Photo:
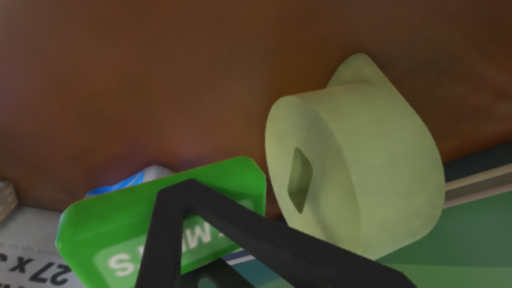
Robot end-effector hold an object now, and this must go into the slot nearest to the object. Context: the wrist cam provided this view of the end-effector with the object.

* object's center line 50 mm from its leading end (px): [158, 233]
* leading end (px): [259, 197]
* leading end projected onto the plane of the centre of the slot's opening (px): [317, 179]
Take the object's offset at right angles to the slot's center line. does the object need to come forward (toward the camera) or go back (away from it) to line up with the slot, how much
back, 26 mm
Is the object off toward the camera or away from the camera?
toward the camera
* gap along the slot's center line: 35 mm
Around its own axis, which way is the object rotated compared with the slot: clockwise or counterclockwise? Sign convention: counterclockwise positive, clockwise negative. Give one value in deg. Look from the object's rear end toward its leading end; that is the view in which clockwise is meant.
7
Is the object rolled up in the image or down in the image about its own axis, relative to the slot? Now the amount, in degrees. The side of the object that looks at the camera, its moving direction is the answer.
up, 7 degrees
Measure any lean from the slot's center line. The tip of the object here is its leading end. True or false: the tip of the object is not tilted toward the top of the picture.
False
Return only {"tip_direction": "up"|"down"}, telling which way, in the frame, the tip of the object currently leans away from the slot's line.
{"tip_direction": "up"}
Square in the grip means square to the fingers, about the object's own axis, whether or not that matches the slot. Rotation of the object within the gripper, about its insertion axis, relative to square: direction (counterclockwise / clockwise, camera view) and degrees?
counterclockwise, 7°
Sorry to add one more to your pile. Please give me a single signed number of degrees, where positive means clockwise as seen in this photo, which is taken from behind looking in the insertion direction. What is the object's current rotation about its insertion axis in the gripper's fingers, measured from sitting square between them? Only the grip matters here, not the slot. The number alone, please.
-7
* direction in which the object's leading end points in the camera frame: [0.90, -0.24, 0.38]
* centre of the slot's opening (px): [298, 182]
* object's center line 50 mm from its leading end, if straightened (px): [158, 228]
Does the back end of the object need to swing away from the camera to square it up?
Yes
